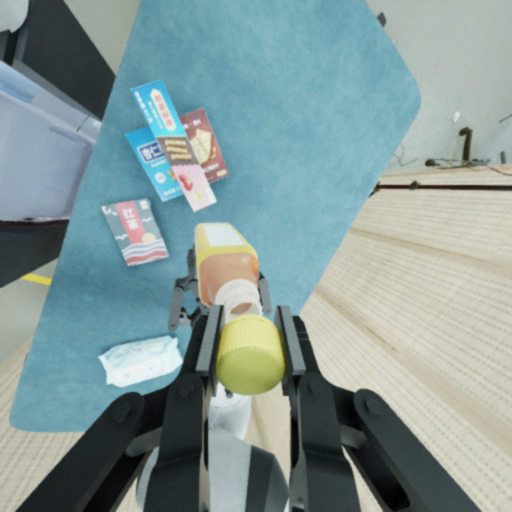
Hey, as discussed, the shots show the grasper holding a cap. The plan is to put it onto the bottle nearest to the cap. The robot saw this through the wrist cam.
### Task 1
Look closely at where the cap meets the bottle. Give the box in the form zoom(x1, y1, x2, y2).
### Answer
zoom(150, 240, 310, 400)
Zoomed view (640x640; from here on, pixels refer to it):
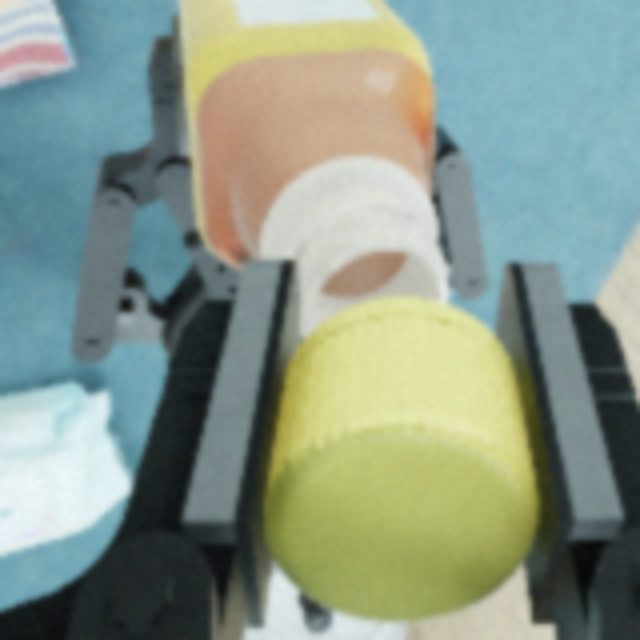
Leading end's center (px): (400, 389)
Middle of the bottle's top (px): (377, 307)
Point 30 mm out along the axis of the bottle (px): (434, 448)
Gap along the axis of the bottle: 23.3 mm
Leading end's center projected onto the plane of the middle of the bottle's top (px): (361, 287)
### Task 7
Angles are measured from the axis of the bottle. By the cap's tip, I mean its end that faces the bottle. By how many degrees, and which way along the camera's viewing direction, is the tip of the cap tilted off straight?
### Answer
5° away from the camera
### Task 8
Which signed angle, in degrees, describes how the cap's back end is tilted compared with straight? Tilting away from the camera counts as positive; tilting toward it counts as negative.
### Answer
-5°
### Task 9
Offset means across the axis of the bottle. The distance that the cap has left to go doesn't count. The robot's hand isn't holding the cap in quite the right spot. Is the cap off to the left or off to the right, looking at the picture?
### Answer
It's off to the left.
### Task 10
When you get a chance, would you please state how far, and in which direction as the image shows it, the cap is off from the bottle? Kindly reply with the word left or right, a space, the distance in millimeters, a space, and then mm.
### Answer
left 1.3 mm
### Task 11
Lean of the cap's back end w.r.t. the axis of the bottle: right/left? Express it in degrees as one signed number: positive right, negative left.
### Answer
-14
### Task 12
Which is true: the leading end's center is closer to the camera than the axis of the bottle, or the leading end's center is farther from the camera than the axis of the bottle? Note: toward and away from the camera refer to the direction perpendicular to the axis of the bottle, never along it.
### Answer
Closer
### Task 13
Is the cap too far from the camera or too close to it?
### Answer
Too close to the camera, by 5.0 mm.
